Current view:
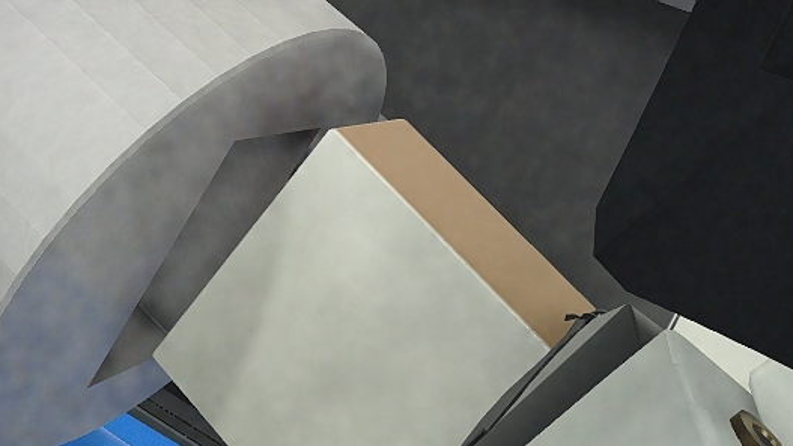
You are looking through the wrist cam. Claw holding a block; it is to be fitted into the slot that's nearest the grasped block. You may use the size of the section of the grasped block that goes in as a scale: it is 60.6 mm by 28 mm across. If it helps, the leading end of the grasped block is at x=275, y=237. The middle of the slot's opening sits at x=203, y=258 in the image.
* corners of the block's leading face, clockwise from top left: x=330, y=126, x=403, y=116, x=234, y=319, x=150, y=355
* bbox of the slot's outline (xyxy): [86, 127, 321, 388]
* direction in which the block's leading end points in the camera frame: [-0.66, -0.73, 0.20]
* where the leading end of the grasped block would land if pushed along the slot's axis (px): x=237, y=202
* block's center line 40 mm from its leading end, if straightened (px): x=431, y=383
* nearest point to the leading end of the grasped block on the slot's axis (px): x=238, y=293

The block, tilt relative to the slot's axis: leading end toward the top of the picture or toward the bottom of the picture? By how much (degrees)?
up, 5 degrees

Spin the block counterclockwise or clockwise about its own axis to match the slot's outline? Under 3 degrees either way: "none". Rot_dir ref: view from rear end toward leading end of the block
none

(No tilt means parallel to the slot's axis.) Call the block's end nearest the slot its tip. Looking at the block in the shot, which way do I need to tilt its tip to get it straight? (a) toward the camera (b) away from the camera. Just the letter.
b

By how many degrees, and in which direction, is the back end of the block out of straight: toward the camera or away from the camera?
2°, away from the camera

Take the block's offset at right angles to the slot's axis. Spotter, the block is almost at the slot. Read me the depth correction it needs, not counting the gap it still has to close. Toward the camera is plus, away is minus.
-7.9 mm

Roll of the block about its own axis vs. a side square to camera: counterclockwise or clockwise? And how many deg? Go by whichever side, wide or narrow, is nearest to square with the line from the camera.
counterclockwise, 31 degrees
